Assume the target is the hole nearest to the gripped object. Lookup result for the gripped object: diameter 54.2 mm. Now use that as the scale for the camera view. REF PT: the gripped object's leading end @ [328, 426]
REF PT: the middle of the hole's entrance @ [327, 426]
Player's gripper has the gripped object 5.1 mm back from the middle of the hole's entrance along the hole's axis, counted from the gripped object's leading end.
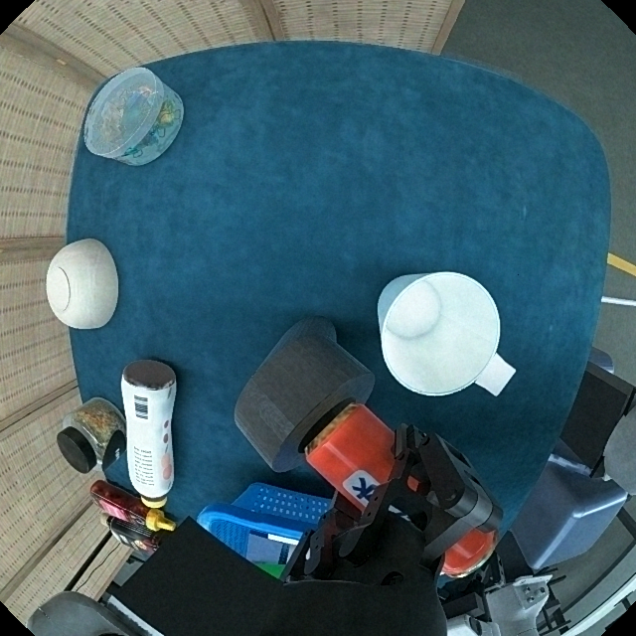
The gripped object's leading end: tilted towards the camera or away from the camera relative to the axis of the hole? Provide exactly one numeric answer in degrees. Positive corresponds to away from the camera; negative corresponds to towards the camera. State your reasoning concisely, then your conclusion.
If it were straight, the gripped object would be seen about 75° from end-on
It's seen about 88° from end-on
Its back end leans 88 - 75 = 13° away from the camera, so its leading end points towards the camera
Answer: -13
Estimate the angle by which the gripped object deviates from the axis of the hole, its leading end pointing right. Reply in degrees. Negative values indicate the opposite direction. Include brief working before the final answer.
Leading end at [328, 426]
50 mm back along its center line: [380, 474]
If it were straight, that would be at [381, 476]
The difference has a component of 0.5 px right
At about 1.51 px/mm, that's 0.5 / 1.51 = 0.3 mm
Its back end leans asin(0.3 / 50) = 0° that way
Answer: 0
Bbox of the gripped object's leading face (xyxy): [303, 401, 352, 450]
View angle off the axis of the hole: 75°
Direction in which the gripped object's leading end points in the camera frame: [-0.70, -0.64, 0.30]
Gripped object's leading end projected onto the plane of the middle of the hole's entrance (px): [323, 421]
